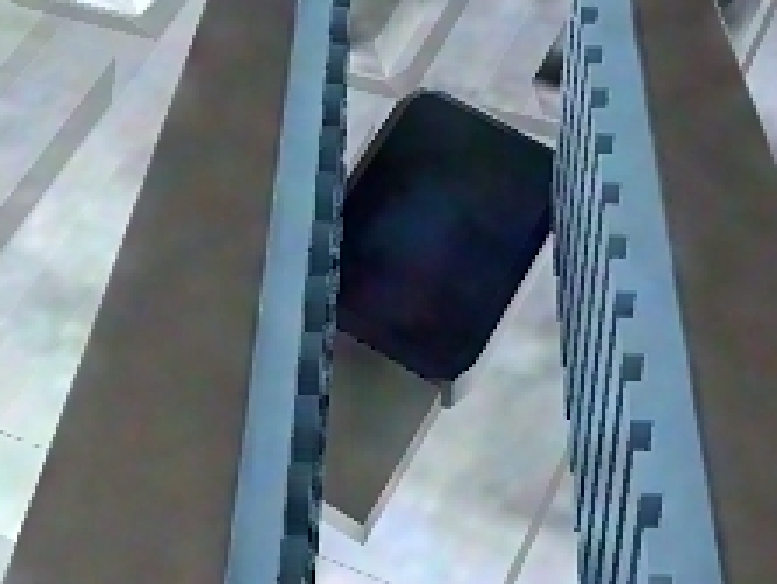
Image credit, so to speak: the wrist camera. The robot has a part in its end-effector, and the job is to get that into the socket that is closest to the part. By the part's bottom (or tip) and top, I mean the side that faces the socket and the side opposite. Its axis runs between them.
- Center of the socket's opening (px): [469, 352]
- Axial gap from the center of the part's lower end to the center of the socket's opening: 5.3 mm
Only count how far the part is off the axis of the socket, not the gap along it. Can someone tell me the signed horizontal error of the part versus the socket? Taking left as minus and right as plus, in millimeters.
-4.0 mm
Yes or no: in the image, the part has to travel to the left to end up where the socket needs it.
No
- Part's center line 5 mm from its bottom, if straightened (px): [379, 279]
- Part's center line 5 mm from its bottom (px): [398, 293]
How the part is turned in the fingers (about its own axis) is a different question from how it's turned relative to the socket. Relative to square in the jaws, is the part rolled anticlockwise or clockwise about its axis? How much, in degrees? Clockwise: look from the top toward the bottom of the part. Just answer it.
28.5 degrees clockwise
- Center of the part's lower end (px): [396, 321]
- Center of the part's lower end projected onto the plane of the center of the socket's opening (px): [414, 364]
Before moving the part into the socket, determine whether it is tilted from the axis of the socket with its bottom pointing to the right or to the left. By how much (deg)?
9.5 degrees left
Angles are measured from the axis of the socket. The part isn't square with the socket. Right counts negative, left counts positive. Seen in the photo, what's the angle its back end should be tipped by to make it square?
9.5°
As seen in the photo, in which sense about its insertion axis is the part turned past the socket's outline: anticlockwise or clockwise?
clockwise
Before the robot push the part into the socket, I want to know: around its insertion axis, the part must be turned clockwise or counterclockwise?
Counterclockwise
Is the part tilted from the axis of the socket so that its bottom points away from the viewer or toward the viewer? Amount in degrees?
17.5 degrees away
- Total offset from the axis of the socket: 4.1 mm
